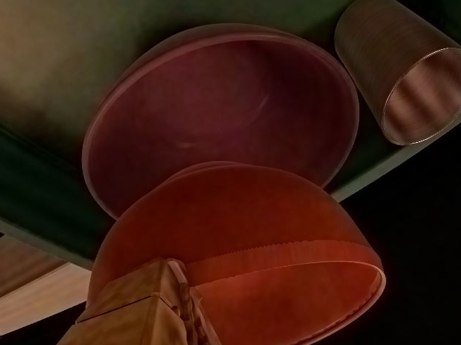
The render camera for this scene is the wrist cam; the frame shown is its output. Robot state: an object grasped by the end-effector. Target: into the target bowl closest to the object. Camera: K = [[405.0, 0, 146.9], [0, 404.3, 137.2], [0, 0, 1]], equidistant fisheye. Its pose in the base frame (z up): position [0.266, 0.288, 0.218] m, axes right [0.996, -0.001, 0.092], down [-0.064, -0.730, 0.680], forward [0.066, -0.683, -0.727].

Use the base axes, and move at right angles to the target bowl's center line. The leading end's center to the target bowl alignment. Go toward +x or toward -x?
+x
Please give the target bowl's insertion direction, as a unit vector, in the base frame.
[0.00, 0.00, -1.00]
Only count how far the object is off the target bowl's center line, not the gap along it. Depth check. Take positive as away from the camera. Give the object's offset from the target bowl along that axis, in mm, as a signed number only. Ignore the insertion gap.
+17.8
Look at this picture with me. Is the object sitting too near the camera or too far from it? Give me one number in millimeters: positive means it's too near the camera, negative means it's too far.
-17.8 mm
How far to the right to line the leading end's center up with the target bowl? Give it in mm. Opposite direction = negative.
+16.0
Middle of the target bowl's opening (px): (228,162)
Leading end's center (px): (209,198)
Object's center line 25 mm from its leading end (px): (218,235)
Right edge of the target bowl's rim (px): (355,123)
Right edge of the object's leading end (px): (264,182)
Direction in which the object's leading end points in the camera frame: [-0.10, -0.69, 0.72]
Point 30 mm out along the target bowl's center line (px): (242,205)
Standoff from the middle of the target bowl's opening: 6.7 mm
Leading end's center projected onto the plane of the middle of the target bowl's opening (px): (206,189)
